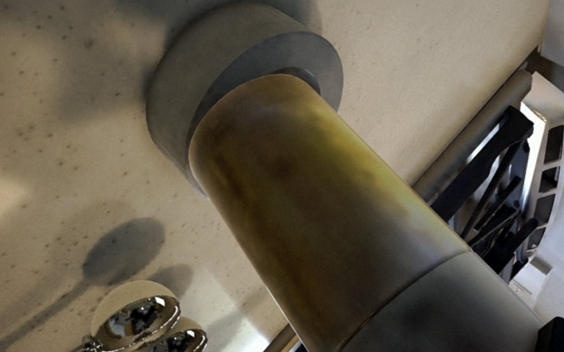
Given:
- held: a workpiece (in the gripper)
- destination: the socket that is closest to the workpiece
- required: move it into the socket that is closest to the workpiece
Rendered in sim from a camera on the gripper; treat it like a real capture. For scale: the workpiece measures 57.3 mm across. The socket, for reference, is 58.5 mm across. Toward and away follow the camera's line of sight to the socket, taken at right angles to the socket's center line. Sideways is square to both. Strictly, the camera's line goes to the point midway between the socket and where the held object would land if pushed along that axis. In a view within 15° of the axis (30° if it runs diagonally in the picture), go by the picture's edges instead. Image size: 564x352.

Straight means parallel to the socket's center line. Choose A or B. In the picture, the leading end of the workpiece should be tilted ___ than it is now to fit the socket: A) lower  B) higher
A
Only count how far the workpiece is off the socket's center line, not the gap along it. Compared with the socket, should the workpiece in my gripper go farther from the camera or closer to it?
It should go farther from the camera.
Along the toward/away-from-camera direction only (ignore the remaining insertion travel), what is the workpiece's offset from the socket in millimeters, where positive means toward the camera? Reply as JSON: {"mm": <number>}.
{"mm": 25.8}
